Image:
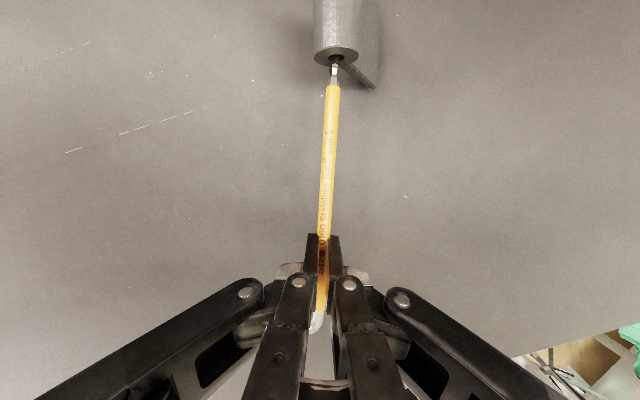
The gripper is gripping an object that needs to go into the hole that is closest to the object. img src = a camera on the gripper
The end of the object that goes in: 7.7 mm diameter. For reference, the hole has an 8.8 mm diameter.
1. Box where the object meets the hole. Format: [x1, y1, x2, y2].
[290, 40, 390, 140]
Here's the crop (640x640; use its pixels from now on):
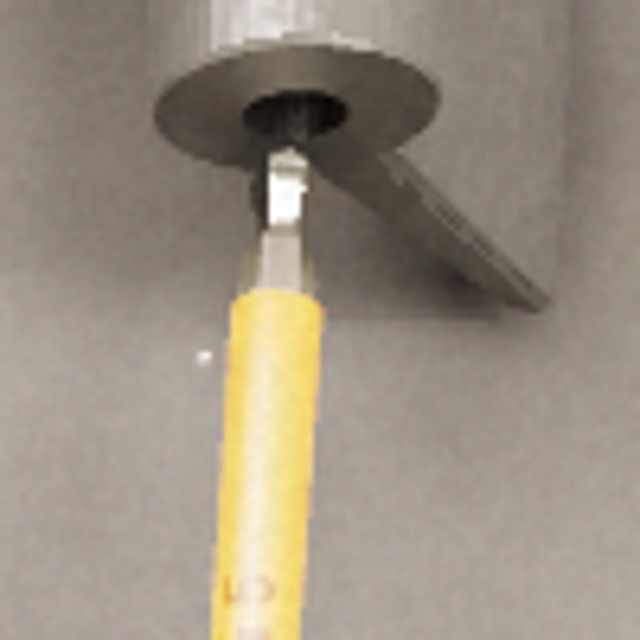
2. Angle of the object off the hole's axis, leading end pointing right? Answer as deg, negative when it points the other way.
3.7
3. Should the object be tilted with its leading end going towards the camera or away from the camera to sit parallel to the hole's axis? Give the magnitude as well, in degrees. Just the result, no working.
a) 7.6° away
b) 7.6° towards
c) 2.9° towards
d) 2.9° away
b
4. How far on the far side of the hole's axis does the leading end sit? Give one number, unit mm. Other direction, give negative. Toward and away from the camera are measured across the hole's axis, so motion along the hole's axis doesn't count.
2.0
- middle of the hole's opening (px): [295, 115]
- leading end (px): [286, 160]
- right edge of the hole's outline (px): [349, 112]
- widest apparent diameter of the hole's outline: 107 px
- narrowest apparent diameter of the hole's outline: 47 px
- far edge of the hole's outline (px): [294, 138]
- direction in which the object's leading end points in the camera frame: [0.06, -0.99, -0.12]
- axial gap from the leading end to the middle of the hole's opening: 2.5 mm
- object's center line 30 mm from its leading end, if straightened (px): [285, 540]
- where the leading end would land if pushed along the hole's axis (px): [287, 126]
